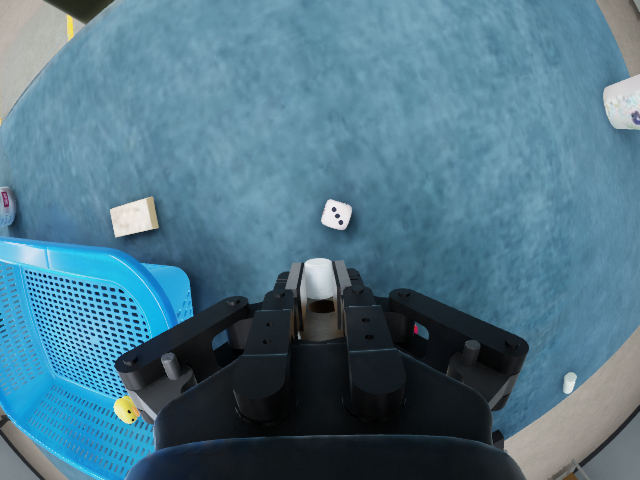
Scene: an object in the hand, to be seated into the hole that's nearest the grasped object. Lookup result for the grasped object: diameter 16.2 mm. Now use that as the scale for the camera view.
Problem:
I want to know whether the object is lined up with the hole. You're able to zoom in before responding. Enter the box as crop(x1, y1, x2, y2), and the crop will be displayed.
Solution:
crop(280, 260, 380, 360)
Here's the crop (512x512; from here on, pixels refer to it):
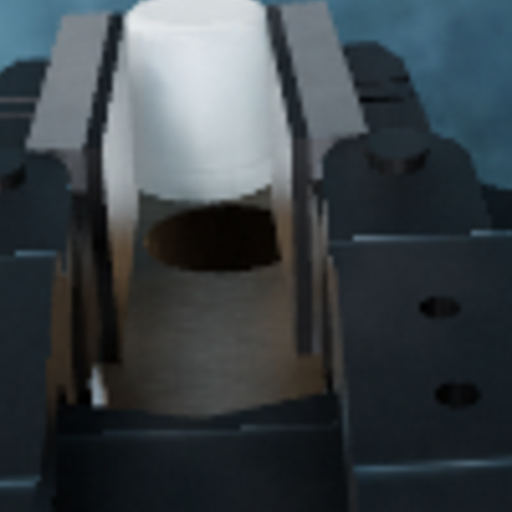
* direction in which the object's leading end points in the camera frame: [0.04, 0.98, 0.21]
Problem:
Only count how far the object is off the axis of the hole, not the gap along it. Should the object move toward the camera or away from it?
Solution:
away
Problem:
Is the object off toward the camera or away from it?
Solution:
toward
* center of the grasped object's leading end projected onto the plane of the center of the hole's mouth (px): [207, 246]
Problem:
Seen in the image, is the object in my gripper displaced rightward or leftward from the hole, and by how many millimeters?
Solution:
Leftward, 1.9 mm
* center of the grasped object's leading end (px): [203, 172]
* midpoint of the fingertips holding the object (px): [199, 117]
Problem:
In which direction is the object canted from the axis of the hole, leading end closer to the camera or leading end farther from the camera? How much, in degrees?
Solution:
farther, 1°
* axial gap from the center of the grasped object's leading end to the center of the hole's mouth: 9.0 mm
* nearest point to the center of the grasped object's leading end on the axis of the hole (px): [221, 163]
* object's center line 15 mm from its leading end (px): [197, 41]
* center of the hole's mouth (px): [224, 237]
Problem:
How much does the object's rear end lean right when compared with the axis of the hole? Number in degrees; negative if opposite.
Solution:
0
